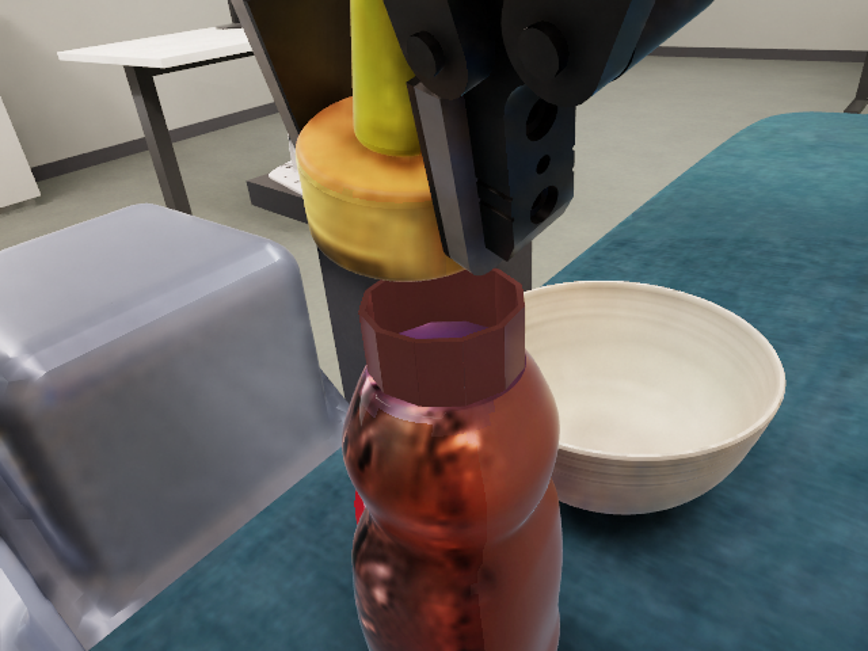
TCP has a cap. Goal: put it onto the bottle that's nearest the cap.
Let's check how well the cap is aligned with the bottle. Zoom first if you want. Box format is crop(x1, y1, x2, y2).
crop(220, 0, 690, 470)
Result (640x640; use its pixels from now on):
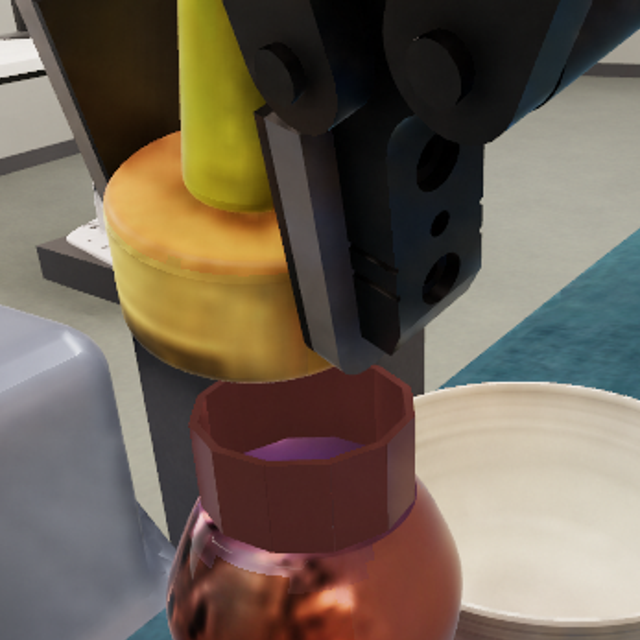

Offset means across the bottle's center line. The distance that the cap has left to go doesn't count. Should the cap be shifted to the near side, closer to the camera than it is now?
Yes

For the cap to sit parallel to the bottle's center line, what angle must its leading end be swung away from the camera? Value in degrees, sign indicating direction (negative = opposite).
-15

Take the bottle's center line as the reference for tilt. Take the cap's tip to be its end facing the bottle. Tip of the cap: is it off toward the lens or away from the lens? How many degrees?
Away from the lens, 15°

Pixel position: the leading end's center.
(258, 298)

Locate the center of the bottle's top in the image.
(301, 404)

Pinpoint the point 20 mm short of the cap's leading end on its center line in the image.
(252, 177)

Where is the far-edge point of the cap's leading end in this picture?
(255, 225)

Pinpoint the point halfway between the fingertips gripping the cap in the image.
(263, 223)

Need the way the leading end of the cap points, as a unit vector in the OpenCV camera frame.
[0.01, 0.69, 0.72]

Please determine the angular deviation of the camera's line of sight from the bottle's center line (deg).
61

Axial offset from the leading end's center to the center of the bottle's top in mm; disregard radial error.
16 mm

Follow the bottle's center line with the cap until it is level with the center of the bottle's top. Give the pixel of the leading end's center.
(267, 390)
